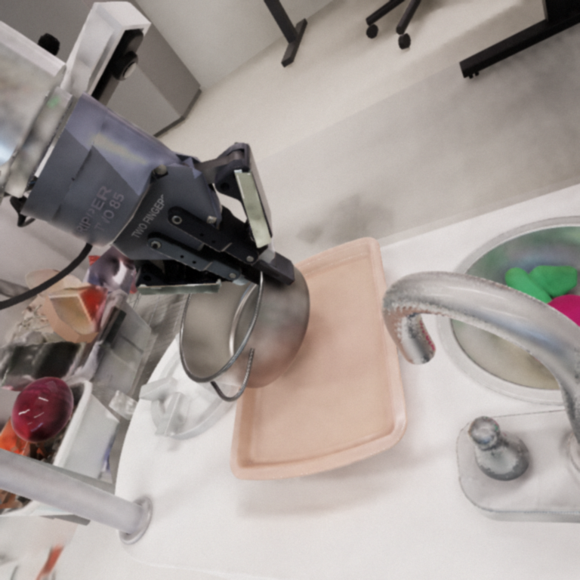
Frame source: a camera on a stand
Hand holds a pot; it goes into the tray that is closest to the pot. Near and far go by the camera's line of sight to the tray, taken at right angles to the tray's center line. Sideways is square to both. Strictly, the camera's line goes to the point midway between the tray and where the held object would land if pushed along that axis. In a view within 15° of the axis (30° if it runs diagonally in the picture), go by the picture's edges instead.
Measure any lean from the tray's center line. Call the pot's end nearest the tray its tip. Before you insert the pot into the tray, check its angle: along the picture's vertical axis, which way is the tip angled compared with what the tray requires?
Up
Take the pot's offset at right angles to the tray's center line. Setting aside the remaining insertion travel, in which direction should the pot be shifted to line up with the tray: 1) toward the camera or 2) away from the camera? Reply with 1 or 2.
1
